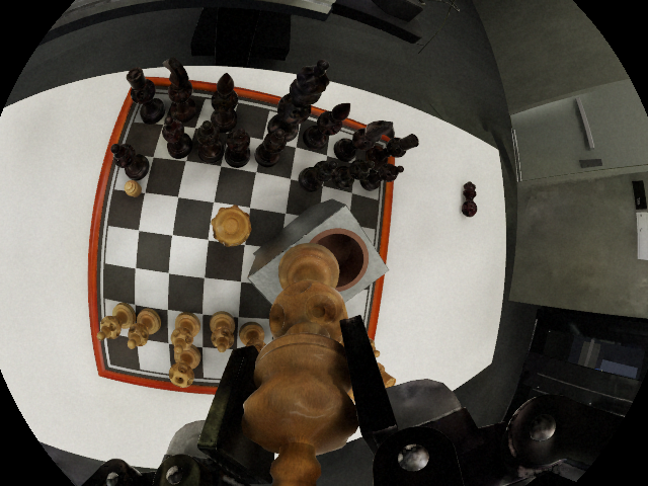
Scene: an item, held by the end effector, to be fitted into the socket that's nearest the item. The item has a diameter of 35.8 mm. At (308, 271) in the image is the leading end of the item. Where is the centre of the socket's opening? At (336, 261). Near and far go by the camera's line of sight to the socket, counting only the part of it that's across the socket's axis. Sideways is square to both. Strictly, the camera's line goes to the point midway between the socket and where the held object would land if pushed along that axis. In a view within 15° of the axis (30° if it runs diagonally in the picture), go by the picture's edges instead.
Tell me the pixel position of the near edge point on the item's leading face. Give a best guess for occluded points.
(296, 244)
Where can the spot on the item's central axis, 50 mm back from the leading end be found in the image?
(309, 317)
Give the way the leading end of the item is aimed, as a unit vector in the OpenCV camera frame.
[-0.07, -0.26, 0.96]
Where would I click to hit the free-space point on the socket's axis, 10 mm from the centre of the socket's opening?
(339, 266)
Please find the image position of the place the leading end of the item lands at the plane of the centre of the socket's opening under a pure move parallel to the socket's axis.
(305, 257)
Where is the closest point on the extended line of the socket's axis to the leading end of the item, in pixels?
(344, 275)
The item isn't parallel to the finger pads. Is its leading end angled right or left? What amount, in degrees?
left, 0.1 degrees
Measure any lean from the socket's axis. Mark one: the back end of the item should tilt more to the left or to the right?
right
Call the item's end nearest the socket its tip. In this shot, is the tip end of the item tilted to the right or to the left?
It's tilted to the right.
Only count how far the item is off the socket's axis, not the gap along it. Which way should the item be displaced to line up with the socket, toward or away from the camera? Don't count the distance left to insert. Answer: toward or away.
away
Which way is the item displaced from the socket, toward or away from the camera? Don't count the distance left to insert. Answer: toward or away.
toward
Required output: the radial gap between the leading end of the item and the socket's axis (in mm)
23 mm
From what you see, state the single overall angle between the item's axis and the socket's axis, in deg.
4.7 degrees
